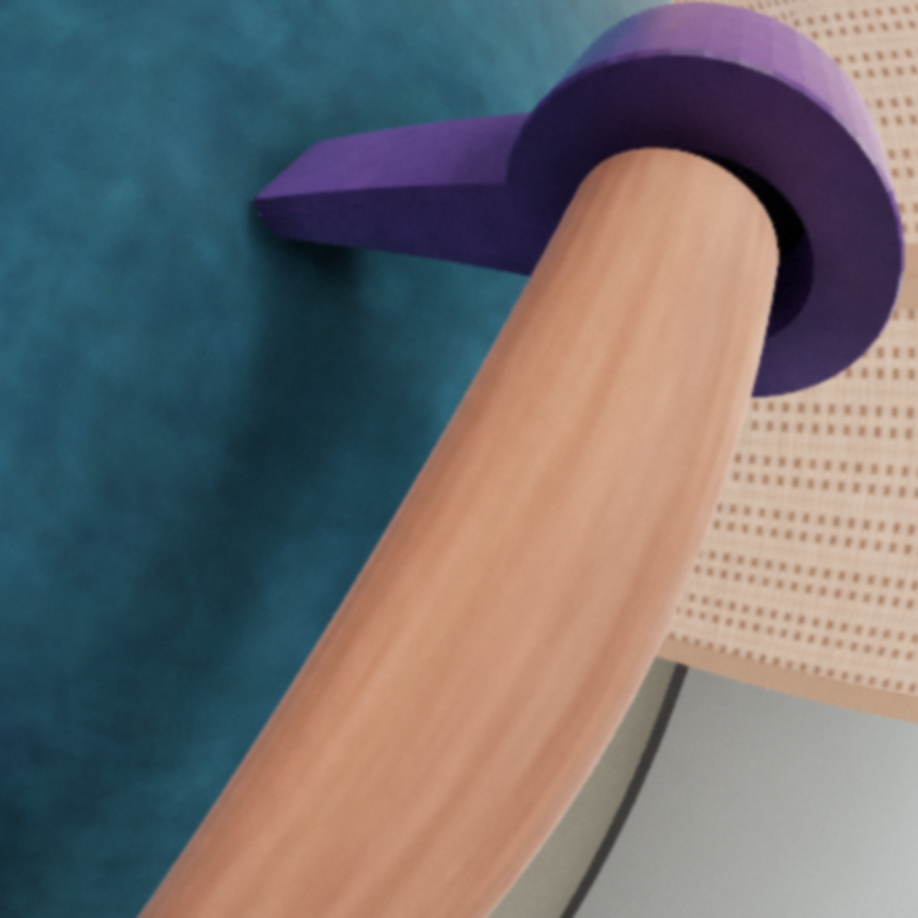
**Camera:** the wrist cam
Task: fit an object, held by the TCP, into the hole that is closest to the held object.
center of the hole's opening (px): (695, 259)
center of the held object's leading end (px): (678, 227)
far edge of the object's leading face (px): (661, 289)
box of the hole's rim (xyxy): [582, 149, 813, 347]
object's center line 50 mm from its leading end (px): (487, 652)
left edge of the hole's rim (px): (583, 221)
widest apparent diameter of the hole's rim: 240 px
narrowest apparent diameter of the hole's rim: 185 px
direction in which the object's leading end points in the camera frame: [0.51, -0.82, 0.26]
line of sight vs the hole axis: 39 deg
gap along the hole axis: 1.1 mm
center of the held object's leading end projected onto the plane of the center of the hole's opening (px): (679, 222)

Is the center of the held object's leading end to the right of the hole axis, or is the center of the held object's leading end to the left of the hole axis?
left

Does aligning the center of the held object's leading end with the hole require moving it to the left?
no

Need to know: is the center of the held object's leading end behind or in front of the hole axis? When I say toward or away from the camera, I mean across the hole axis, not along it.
in front

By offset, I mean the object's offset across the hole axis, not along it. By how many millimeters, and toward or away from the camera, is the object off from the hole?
4.7 mm toward the camera.

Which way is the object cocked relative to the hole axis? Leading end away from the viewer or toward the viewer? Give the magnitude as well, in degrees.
toward, 6 deg

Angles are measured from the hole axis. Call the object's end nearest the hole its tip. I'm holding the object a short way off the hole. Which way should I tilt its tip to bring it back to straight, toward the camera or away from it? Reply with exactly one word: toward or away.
away

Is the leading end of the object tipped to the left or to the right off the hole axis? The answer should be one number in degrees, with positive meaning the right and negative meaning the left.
1
